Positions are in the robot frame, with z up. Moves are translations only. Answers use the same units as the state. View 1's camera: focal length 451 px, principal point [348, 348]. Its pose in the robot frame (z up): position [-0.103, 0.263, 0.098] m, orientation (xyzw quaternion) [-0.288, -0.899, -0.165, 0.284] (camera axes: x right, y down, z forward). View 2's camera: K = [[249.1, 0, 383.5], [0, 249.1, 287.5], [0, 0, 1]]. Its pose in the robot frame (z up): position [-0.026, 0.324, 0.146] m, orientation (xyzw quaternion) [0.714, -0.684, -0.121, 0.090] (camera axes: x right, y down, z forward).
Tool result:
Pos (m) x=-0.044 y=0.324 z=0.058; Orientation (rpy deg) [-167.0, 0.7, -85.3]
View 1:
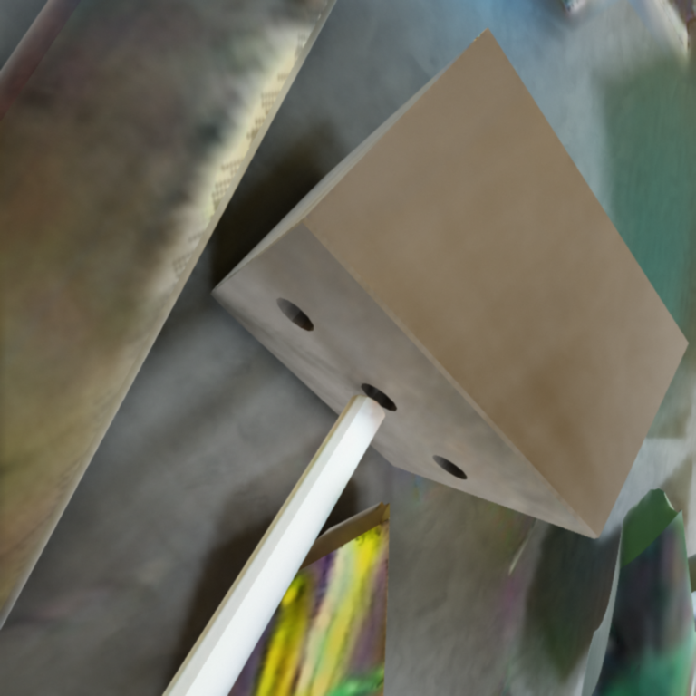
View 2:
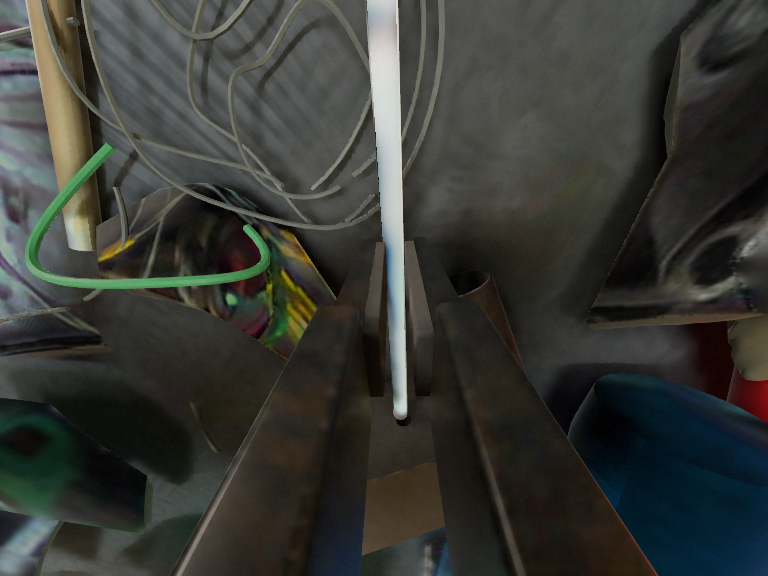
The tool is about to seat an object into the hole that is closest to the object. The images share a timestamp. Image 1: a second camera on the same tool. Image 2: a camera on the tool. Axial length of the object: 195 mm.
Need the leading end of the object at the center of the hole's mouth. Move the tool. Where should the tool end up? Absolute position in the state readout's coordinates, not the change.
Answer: x=-0.045 y=0.322 z=0.061
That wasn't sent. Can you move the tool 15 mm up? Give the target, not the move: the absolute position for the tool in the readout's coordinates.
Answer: x=-0.044 y=0.324 z=0.073
